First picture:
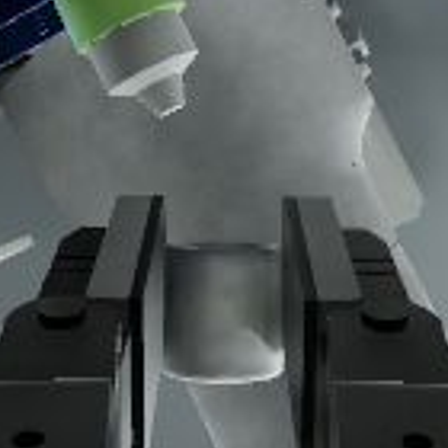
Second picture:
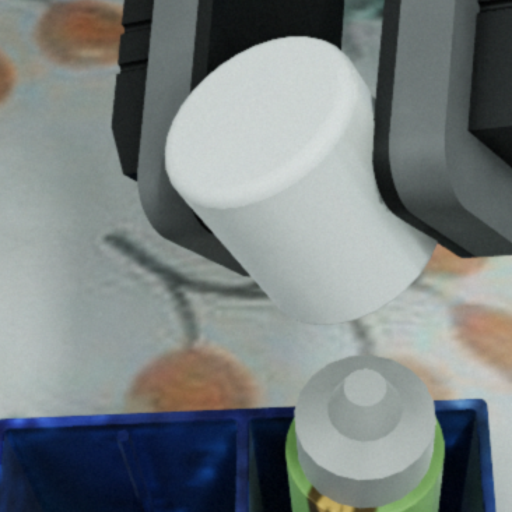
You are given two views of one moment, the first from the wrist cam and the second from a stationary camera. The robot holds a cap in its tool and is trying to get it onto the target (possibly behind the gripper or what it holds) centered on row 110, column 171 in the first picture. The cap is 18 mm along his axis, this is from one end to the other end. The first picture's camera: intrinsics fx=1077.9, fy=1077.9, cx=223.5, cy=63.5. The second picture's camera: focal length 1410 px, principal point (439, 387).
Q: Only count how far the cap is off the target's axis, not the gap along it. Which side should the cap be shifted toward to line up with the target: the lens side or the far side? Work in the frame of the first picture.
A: the far side
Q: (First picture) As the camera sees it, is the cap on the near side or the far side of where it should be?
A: the near side
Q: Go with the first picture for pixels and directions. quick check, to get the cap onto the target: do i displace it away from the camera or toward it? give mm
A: away from the camera, 2.8 mm
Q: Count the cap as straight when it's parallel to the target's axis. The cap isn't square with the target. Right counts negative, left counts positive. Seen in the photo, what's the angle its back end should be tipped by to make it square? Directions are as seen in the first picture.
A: -26.8°
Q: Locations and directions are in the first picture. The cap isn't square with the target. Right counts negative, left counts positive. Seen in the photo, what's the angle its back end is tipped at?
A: 26.8°
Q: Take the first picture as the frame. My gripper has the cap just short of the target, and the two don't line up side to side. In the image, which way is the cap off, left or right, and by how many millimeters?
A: Left, 1.8 mm
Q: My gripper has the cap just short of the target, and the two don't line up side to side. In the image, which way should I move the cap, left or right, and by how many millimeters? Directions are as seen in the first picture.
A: Right, 1.8 mm
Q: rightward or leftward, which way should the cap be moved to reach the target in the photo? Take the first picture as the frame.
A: rightward
